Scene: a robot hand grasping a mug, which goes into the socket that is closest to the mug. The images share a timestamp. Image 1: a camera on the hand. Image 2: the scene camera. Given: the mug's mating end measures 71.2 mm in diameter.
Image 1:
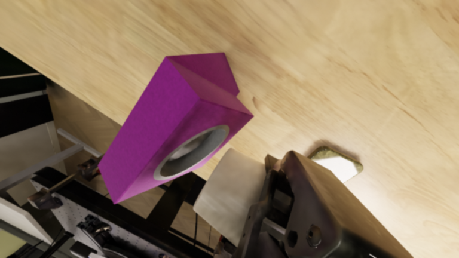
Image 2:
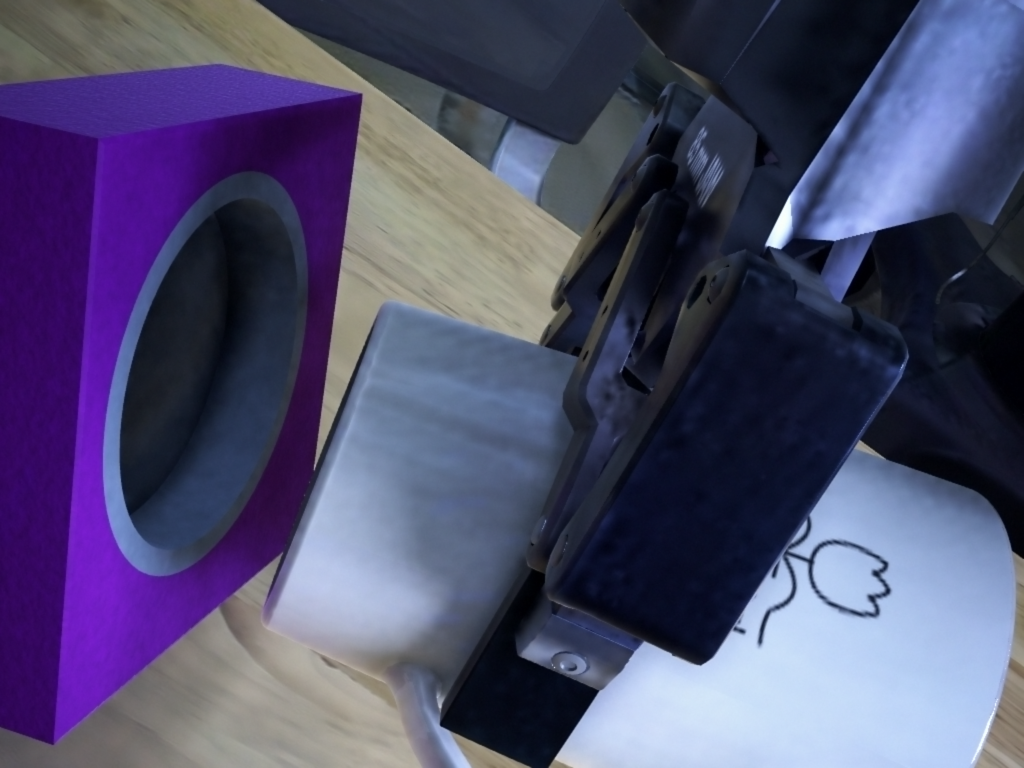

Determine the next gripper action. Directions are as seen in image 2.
Swing the mug's rear end 6° up in the image and 21° closer to the camera, pivoting on its leading end. Move the mug 11 mm up in the image and 2 mm farther from the camera. Then slide it straight in.
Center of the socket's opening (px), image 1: (196, 153)
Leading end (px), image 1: (213, 175)
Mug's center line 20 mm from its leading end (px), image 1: (229, 186)
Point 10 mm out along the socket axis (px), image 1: (202, 161)
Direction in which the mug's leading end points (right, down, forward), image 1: [-0.86, -0.50, 0.14]
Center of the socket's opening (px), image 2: (218, 375)
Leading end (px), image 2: (321, 458)
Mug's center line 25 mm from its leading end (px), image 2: (439, 503)
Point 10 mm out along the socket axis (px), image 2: (262, 387)
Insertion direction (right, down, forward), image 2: [-0.94, -0.24, 0.22]
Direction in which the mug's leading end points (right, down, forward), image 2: [-0.92, -0.36, -0.12]
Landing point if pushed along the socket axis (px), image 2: (199, 425)
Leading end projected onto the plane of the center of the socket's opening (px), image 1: (199, 155)

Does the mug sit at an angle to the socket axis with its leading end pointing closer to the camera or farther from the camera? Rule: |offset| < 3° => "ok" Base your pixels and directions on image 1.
ok

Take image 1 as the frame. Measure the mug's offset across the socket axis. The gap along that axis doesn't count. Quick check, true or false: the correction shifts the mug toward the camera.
True
